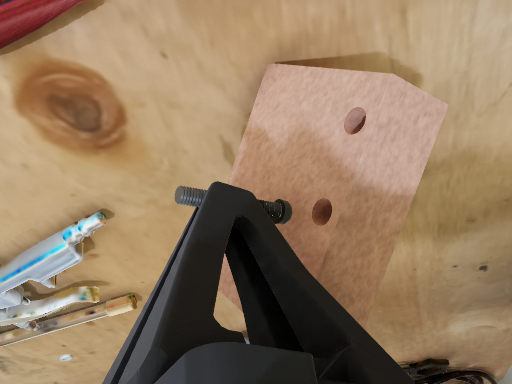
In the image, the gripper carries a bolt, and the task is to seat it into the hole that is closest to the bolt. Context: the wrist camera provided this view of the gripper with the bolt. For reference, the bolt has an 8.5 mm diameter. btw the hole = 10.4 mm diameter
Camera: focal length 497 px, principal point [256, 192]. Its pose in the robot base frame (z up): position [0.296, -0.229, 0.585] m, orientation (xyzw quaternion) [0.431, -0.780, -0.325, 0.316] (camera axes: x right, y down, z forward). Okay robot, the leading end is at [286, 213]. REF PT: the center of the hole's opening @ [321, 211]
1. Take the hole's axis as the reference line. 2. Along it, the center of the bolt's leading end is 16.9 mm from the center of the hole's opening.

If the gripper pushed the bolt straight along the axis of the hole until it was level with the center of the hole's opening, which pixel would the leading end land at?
[321, 222]
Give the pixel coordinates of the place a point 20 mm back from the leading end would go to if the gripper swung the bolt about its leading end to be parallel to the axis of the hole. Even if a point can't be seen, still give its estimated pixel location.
[240, 200]
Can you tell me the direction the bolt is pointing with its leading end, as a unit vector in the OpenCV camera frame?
[0.83, 0.16, 0.53]
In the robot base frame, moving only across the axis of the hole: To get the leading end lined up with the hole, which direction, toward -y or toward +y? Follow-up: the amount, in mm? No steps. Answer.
1 mm -y
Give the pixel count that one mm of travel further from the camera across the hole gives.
1.9
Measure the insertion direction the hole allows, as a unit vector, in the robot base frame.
[-0.88, -0.47, 0.00]
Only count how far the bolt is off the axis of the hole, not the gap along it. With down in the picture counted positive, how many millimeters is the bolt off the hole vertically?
4 mm
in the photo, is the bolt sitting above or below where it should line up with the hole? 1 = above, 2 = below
2
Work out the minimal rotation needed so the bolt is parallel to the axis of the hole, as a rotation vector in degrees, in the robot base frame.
[0, 1, -5]
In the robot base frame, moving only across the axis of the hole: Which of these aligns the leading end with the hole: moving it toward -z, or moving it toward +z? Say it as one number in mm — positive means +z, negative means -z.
-4
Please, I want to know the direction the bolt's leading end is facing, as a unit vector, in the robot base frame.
[-0.84, -0.54, -0.01]
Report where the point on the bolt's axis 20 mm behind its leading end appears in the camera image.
[237, 204]
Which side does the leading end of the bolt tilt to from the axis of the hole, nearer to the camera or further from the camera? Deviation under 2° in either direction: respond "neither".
nearer
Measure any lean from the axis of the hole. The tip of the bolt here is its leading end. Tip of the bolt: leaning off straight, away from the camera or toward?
Toward
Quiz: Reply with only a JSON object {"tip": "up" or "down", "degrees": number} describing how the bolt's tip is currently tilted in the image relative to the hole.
{"tip": "up", "degrees": 4}
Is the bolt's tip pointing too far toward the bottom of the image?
No
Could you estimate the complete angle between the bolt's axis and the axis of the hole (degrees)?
5
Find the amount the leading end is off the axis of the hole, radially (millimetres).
4
